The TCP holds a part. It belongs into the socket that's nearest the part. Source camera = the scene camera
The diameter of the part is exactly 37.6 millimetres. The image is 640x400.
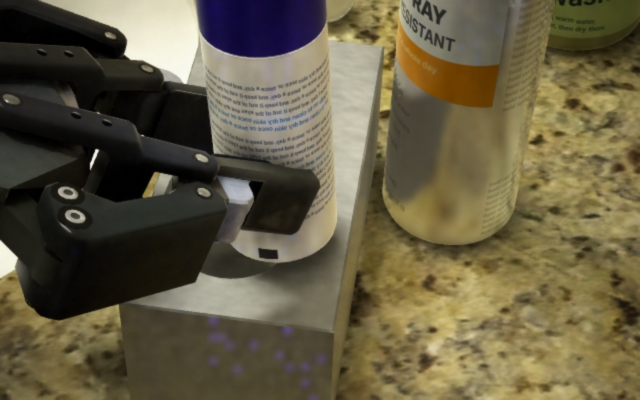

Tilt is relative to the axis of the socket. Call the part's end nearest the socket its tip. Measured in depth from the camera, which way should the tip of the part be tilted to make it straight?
Away from the camera

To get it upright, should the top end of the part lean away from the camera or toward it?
toward

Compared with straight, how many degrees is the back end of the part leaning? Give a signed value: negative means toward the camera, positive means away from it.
+6°

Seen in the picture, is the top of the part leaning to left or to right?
left

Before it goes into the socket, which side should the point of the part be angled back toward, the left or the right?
It should be angled back toward the left.

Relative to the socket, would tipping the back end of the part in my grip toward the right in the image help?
Yes

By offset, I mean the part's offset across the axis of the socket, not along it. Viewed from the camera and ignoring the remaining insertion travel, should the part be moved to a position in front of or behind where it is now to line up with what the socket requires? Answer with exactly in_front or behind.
behind

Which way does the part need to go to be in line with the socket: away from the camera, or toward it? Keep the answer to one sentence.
It needs to go away from the camera.

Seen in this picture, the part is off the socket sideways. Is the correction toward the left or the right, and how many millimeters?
Toward the left, 15.9 mm

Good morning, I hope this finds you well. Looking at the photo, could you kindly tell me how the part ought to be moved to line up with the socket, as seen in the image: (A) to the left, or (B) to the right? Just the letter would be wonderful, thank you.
A

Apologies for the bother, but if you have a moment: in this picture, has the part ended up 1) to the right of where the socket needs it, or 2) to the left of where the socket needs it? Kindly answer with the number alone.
1
